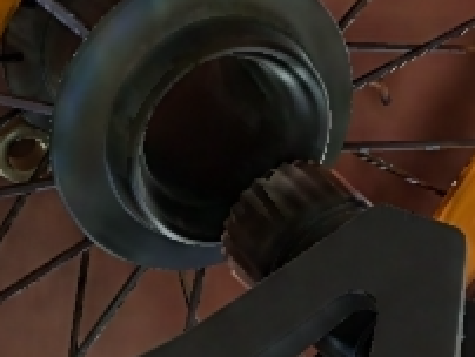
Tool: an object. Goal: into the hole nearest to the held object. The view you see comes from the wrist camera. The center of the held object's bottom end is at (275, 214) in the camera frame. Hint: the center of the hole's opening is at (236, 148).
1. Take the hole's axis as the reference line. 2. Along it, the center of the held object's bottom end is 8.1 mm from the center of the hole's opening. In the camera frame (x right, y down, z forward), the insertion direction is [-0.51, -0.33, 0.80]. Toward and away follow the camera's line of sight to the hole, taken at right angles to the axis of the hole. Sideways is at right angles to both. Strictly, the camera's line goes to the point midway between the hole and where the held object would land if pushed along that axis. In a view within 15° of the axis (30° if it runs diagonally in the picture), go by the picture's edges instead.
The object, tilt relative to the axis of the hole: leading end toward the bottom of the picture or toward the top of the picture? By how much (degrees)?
0°
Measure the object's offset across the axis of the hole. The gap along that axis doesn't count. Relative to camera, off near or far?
Far
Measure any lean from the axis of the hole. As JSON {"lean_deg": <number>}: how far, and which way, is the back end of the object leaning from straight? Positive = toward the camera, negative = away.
{"lean_deg": -11}
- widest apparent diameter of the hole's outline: 203 px
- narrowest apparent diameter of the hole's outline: 164 px
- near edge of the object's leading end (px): (242, 184)
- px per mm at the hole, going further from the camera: 4.8
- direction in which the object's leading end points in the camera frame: [-0.60, -0.45, 0.66]
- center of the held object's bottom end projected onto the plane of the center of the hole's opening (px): (252, 192)
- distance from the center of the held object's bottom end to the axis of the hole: 9.9 mm
